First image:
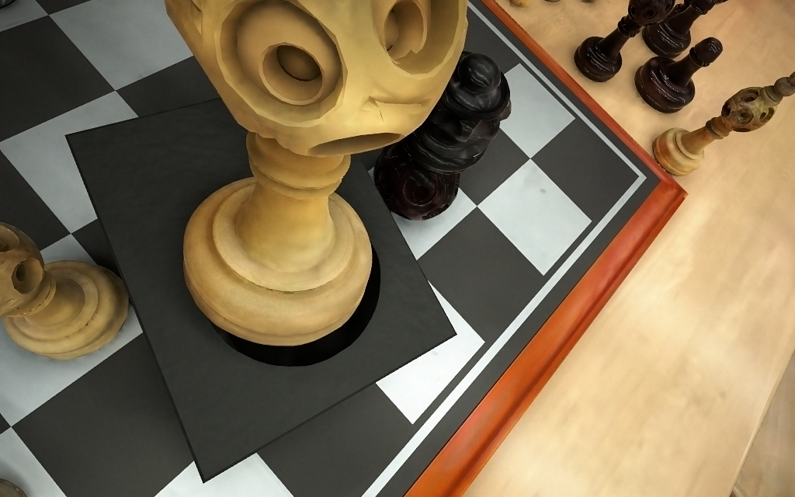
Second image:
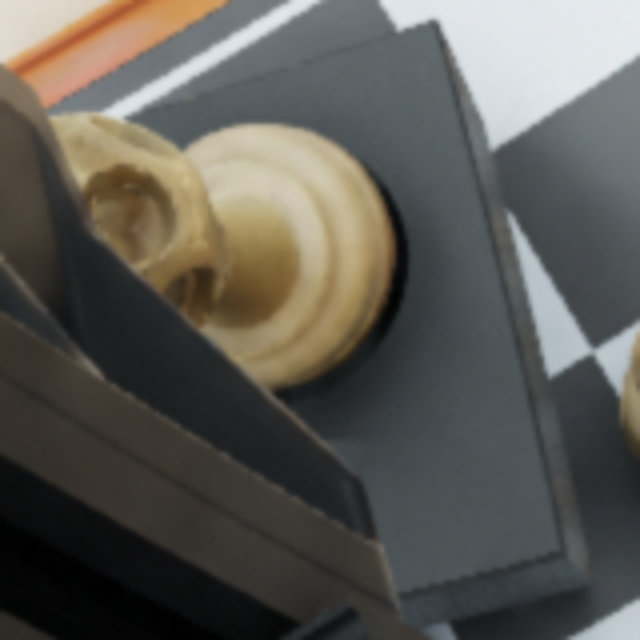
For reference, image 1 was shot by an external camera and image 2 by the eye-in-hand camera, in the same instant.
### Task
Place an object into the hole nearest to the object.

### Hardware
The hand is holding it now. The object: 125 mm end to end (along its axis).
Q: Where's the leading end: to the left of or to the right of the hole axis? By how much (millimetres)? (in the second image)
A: right, 3 mm
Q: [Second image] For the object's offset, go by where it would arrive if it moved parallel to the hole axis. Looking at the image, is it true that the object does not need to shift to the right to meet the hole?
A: Yes
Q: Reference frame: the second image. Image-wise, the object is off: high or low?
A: Low
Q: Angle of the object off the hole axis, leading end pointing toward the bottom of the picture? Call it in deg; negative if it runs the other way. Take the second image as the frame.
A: -12
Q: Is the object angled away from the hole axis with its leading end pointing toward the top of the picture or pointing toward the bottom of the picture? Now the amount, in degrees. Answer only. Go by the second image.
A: up, 12°
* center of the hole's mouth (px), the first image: x=295, y=274
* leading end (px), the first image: x=282, y=265
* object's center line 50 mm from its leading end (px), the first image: x=328, y=37
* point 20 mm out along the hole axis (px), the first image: x=298, y=245
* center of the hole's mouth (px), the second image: x=265, y=269
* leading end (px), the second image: x=270, y=258
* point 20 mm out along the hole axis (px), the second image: x=226, y=231
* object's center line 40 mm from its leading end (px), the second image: x=131, y=254
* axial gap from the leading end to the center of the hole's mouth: 8 mm
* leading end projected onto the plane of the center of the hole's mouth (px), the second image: x=284, y=272
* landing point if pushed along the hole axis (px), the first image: x=283, y=274
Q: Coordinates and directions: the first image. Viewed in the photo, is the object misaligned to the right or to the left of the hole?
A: Left
